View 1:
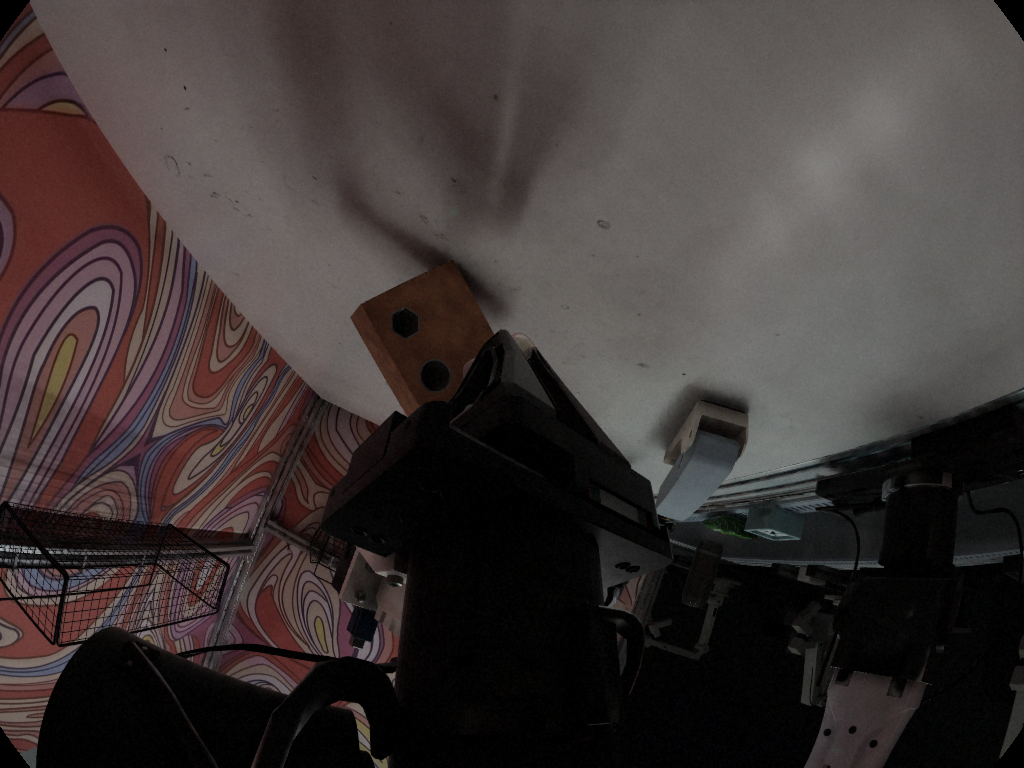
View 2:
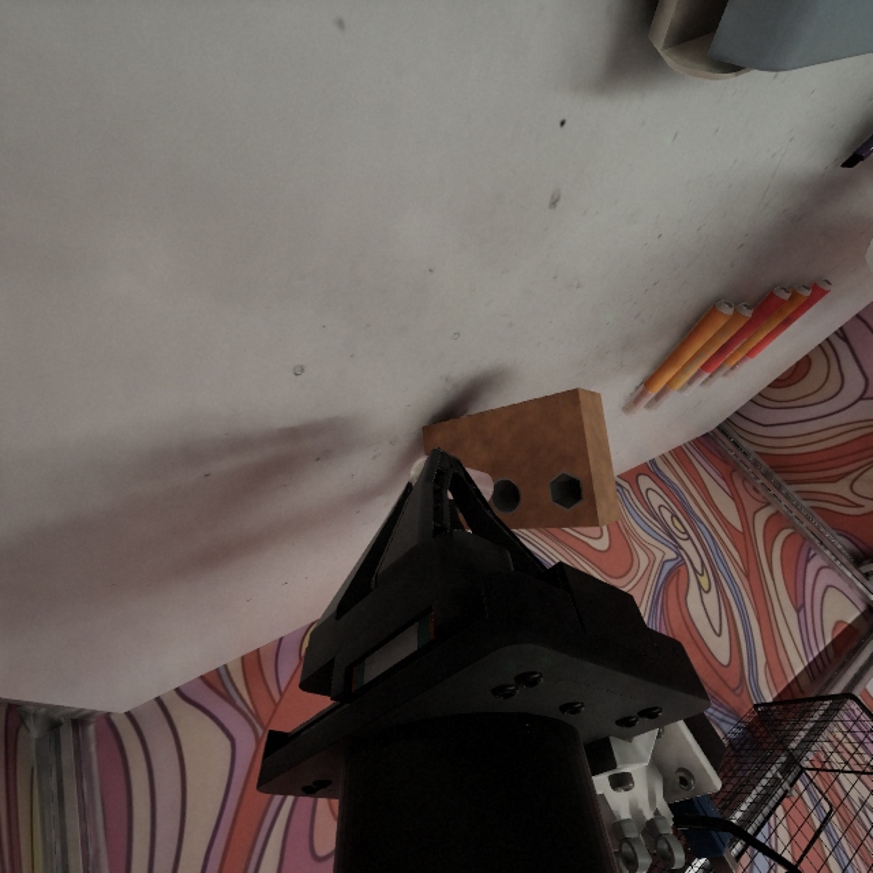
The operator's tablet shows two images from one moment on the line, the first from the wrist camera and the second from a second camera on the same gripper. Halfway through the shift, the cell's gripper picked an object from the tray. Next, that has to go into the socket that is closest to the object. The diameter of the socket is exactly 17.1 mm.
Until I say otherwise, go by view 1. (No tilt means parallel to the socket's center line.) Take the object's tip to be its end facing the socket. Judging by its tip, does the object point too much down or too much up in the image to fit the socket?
down
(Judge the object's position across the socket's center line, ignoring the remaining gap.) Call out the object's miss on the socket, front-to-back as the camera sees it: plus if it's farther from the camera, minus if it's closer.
+7.2 mm
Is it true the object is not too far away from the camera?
No
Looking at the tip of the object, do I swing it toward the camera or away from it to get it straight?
Away
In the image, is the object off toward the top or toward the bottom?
Bottom
